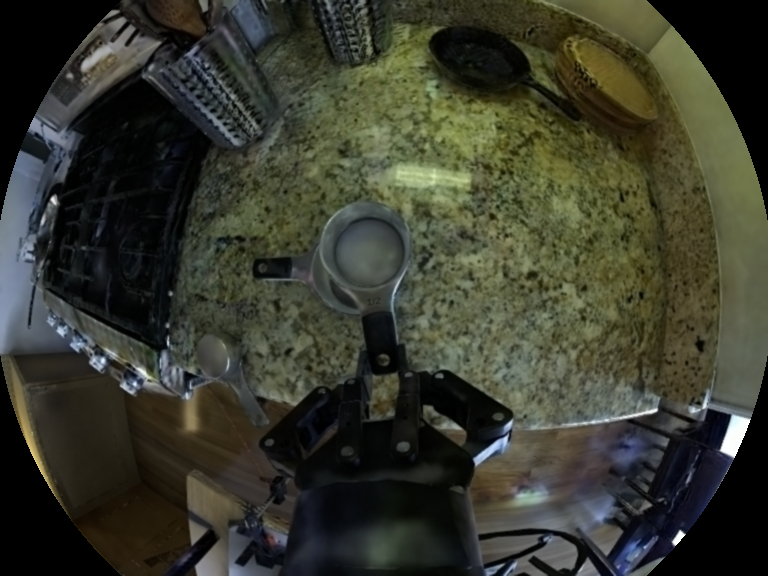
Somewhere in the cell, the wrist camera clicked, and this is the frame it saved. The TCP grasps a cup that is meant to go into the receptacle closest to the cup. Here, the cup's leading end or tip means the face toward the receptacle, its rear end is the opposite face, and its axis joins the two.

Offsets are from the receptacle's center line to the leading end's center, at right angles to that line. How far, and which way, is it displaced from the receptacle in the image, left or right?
11.6 mm right
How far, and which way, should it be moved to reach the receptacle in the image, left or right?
11.6 mm left
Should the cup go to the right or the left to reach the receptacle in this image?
The left
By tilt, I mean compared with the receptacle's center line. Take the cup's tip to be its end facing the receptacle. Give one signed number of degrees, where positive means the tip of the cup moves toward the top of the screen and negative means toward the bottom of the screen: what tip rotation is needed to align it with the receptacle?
-3
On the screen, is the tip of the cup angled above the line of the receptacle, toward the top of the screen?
Yes
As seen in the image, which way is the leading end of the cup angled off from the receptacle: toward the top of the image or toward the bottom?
top
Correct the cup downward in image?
Yes
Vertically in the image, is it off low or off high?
High
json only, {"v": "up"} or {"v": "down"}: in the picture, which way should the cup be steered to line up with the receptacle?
{"v": "down"}
